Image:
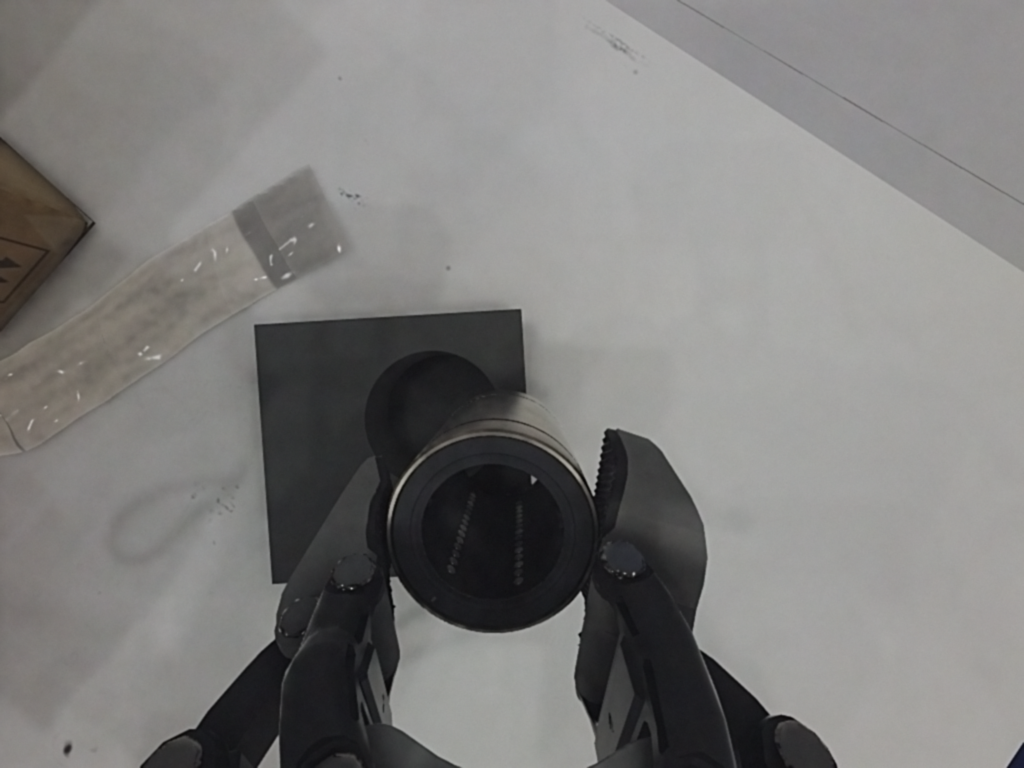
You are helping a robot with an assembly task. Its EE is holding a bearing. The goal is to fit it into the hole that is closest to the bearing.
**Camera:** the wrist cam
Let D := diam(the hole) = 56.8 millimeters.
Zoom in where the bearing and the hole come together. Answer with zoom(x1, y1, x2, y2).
zoom(240, 278, 730, 768)
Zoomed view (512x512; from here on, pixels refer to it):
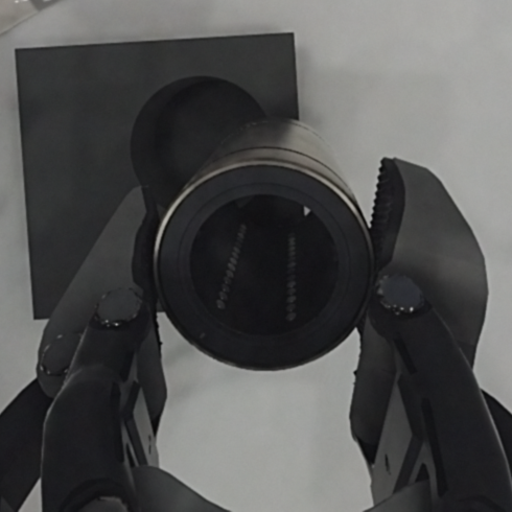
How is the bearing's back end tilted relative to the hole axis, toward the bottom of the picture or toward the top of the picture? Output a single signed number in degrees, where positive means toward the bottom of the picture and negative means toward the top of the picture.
6
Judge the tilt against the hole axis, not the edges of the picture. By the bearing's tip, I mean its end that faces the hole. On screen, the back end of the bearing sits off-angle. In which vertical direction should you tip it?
Up
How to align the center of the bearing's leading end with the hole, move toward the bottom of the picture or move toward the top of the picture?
Up
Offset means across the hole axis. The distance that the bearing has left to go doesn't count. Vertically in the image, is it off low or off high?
Low
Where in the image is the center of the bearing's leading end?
(275, 182)
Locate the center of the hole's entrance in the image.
(201, 147)
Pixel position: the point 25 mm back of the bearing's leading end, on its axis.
(272, 203)
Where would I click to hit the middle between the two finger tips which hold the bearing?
(265, 198)
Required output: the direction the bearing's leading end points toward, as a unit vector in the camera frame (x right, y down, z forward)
[0.02, -0.12, 0.99]
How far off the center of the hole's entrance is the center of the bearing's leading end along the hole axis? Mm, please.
Can't tell exactly from nearly end-on: about 0 to 7 mm. A look from the side would help.
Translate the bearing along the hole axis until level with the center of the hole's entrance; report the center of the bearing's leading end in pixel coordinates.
(275, 180)
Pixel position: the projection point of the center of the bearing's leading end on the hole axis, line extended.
(200, 148)
